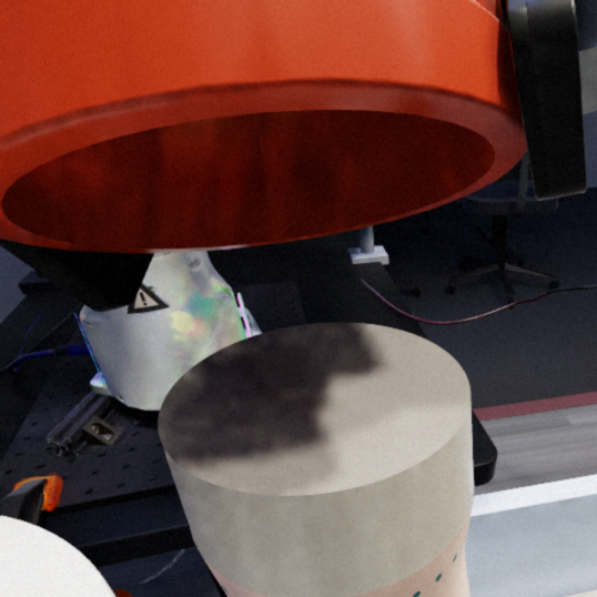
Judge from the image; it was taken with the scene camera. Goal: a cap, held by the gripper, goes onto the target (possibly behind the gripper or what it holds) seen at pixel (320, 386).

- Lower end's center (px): [277, 204]
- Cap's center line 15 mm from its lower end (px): [252, 94]
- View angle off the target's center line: 58 degrees
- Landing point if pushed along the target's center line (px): [314, 400]

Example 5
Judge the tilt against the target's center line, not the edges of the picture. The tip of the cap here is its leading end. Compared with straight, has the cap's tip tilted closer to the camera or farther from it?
Closer to the camera.

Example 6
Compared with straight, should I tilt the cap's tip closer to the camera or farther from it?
Farther from the camera.

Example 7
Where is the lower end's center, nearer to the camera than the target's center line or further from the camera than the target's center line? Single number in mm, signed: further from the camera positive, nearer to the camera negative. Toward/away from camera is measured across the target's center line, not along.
-4

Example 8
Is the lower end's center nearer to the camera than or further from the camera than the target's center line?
Nearer

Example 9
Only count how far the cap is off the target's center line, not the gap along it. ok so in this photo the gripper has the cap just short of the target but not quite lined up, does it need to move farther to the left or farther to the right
farther to the right
